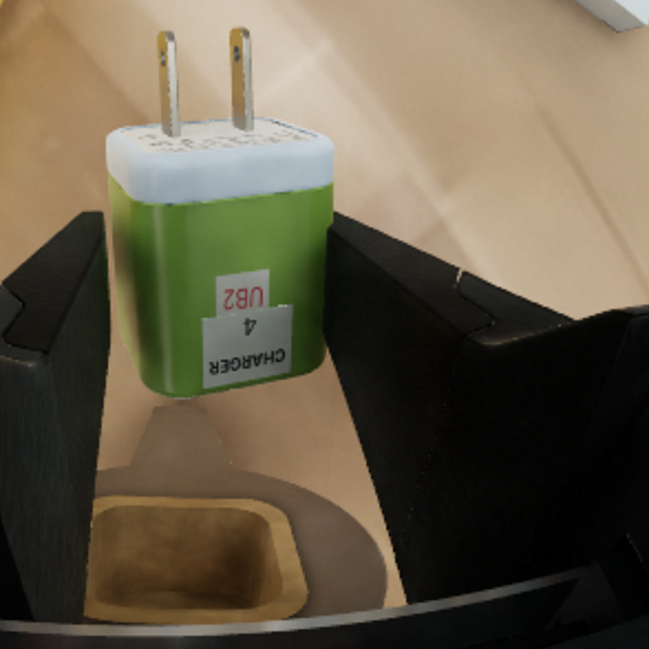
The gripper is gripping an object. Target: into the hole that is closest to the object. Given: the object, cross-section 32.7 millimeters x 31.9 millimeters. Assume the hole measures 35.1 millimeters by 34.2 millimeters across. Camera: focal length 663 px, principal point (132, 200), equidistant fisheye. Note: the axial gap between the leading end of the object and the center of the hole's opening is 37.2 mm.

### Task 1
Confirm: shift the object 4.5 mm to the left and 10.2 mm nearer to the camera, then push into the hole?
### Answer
Not yet. Swing the object's rear end 3 degrees to the right and 11 degrees further from the camera, pivoting on its leading end. Roll it 15 degrees clockwise, as seen from its rear end. Then make that move, and push it straight in.
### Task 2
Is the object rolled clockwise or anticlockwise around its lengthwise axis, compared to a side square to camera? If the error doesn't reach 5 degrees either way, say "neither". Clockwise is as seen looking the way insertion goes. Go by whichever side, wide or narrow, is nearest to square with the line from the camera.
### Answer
Anticlockwise
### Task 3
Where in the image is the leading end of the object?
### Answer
(218, 350)
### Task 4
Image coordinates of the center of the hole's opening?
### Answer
(181, 552)
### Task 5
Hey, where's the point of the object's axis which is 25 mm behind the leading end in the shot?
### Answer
(216, 217)
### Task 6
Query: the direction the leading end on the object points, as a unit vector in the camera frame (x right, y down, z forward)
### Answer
[0.06, 0.96, 0.26]
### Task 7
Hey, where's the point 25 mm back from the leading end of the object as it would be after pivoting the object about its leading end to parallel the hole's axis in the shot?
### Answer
(224, 212)
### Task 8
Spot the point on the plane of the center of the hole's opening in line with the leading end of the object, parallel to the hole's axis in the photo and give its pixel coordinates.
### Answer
(207, 525)
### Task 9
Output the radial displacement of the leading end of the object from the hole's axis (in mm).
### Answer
11.1 mm
